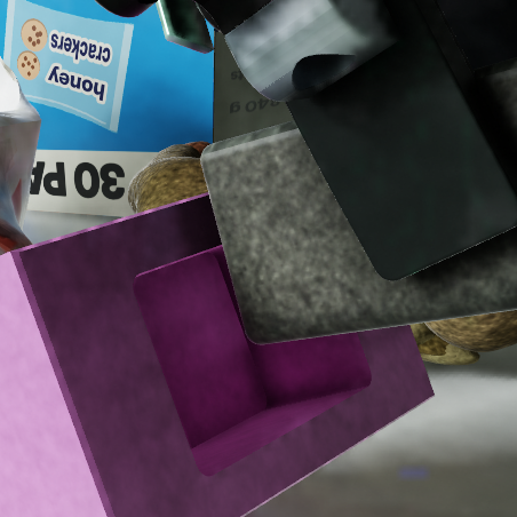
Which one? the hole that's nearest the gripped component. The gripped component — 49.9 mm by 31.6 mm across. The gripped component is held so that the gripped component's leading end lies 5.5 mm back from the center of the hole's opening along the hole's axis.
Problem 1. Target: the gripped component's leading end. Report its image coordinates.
x=298, y=219
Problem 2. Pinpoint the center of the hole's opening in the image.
x=262, y=335
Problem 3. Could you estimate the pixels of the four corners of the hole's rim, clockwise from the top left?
x=128, y=277, x=313, y=212, x=374, y=382, x=202, y=481
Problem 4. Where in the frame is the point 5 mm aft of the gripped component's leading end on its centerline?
x=324, y=213
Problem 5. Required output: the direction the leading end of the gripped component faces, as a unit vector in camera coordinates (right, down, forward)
[-0.73, 0.12, 0.67]
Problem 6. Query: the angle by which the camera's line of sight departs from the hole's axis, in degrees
51.6°
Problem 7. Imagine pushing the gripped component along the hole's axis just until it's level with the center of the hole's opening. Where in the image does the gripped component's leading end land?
x=273, y=228
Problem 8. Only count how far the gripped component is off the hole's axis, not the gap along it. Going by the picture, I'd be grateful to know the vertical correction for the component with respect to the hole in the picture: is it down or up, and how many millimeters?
Down, 16.4 mm
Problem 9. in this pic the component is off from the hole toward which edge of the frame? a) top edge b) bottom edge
a
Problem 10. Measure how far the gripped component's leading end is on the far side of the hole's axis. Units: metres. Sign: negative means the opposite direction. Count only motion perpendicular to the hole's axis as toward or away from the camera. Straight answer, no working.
+0.0117
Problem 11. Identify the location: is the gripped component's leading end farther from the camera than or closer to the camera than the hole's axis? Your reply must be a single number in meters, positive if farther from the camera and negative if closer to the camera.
+0.0117
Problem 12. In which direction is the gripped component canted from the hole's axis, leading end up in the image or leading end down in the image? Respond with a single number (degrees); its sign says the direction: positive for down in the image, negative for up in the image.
-6.8
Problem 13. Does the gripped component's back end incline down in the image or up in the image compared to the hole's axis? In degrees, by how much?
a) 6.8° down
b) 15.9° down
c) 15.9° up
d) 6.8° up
a
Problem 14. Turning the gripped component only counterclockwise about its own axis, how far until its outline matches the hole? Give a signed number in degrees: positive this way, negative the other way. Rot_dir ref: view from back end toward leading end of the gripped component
-0.8
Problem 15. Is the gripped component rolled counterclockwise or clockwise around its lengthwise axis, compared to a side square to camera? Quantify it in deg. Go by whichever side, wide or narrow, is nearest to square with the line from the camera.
counterclockwise, 4.9°
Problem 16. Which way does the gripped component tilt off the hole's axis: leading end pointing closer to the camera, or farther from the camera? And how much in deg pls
closer, 4.0°
